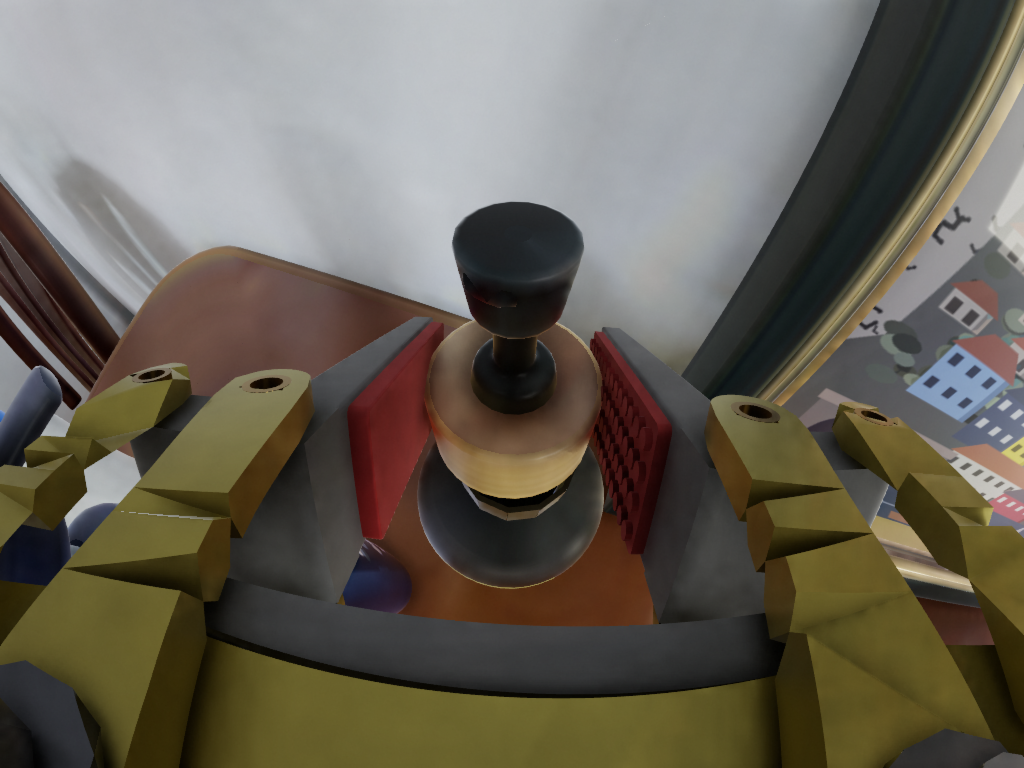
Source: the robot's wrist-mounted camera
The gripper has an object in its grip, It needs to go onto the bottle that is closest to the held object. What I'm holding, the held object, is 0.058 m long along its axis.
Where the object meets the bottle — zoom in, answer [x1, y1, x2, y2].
[330, 160, 790, 620]
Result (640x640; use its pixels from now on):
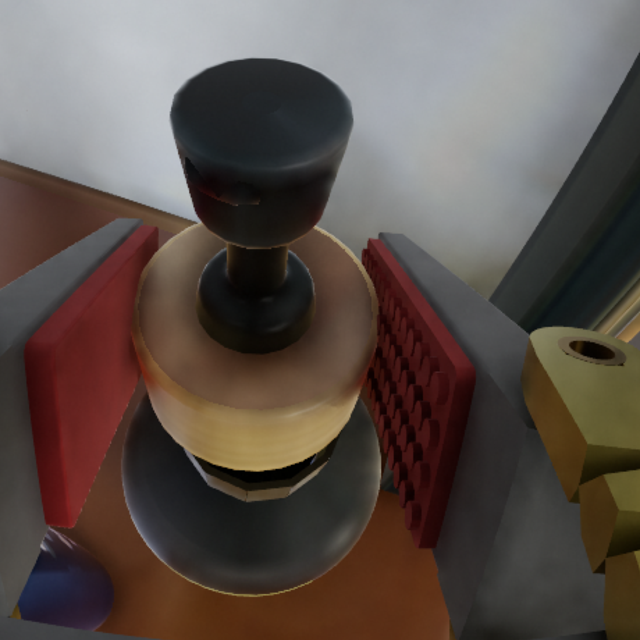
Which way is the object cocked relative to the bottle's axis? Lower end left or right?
right
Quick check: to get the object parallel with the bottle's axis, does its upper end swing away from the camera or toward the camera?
toward
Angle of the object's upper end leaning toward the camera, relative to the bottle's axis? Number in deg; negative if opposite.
-10
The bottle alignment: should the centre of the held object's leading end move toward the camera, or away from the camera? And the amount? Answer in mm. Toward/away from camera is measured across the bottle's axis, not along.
toward, 4.0 mm
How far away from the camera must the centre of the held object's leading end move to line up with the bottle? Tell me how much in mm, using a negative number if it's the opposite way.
-4.0
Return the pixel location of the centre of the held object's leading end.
(253, 373)
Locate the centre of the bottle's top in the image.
(260, 405)
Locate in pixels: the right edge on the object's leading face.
(358, 383)
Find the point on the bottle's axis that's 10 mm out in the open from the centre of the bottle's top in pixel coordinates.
(262, 390)
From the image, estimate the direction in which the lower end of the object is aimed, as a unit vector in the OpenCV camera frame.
[-0.02, 0.55, 0.83]
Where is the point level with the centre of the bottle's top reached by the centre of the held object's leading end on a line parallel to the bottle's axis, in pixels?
(252, 383)
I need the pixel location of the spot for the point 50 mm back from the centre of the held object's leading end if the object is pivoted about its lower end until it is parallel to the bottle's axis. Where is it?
(267, 221)
